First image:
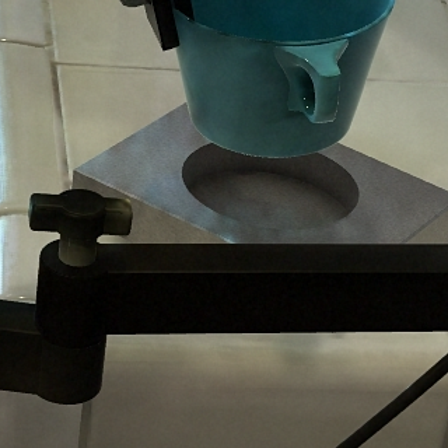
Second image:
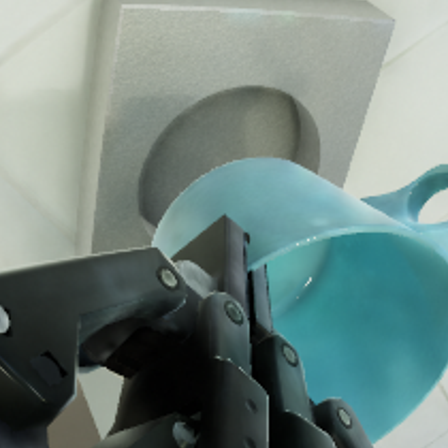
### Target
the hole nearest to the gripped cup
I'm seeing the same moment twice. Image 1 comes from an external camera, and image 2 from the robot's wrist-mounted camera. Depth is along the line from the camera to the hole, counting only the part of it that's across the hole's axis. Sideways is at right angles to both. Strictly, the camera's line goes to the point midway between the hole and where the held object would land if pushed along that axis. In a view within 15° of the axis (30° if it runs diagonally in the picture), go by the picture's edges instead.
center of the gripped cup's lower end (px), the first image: (270, 120)
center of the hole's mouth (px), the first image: (270, 182)
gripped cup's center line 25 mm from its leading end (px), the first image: (272, 68)
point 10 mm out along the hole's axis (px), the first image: (273, 162)
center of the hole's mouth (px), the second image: (233, 179)
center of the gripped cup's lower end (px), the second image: (242, 244)
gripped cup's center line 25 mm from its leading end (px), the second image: (271, 286)
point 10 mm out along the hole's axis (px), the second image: (244, 193)
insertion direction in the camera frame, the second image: [-0.46, -0.63, 0.62]
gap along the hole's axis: 37.4 mm
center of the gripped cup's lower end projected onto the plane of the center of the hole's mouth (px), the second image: (203, 185)
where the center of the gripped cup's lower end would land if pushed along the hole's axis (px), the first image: (259, 194)
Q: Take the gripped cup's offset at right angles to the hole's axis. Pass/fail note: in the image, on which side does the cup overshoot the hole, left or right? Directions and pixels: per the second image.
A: Left
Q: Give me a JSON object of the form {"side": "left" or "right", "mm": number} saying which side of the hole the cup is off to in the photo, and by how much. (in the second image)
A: {"side": "left", "mm": 10.9}
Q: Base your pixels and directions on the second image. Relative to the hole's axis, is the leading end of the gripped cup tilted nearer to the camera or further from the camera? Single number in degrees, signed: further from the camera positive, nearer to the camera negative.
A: 5
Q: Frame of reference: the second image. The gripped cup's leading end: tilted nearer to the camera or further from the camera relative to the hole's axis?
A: further
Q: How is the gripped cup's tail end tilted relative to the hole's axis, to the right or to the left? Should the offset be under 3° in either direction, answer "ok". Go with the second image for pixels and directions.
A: ok
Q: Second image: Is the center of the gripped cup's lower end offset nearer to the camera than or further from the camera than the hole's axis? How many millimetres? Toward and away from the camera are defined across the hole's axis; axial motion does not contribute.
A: 6.2 mm nearer
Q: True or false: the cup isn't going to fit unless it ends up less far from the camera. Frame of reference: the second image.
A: False
